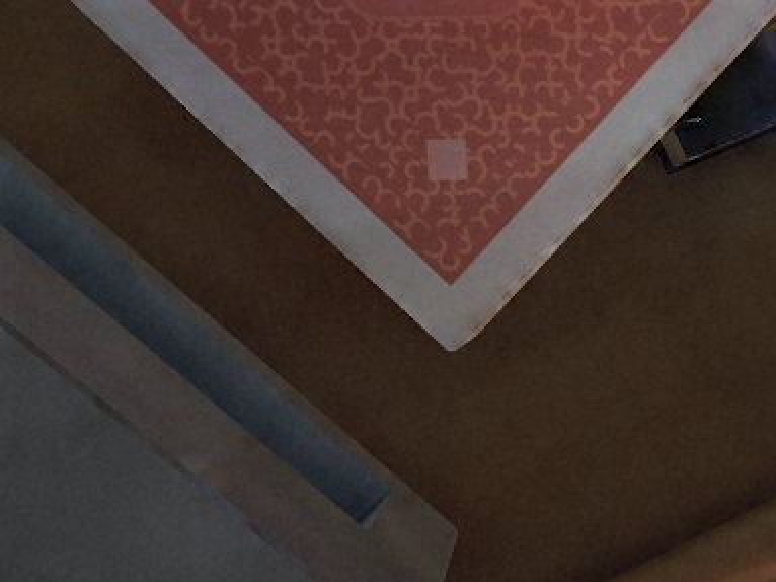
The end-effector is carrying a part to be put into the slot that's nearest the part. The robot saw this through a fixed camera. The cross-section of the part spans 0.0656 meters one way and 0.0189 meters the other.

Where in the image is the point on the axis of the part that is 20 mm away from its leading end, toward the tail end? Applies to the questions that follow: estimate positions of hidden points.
[367, 27]
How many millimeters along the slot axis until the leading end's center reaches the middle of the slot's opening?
24.7 mm
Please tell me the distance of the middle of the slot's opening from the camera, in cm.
15.1 cm
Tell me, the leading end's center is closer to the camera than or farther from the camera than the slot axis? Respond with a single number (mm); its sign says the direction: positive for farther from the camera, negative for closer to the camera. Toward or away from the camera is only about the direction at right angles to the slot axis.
-3.0
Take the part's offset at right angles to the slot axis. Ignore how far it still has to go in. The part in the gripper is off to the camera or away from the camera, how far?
To the camera, 3.0 mm.
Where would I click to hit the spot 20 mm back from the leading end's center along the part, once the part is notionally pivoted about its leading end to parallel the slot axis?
[367, 28]
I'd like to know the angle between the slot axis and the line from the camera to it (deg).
73°
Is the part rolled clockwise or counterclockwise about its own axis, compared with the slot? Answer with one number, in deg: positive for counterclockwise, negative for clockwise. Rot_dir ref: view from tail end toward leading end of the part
-3
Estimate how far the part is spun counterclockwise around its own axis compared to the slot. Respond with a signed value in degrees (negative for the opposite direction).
-3
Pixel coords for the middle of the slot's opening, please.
[174, 334]
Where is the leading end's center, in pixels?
[257, 156]
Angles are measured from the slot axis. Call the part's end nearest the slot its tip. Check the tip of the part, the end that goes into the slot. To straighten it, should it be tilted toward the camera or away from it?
Toward the camera
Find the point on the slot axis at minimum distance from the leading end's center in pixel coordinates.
[301, 190]
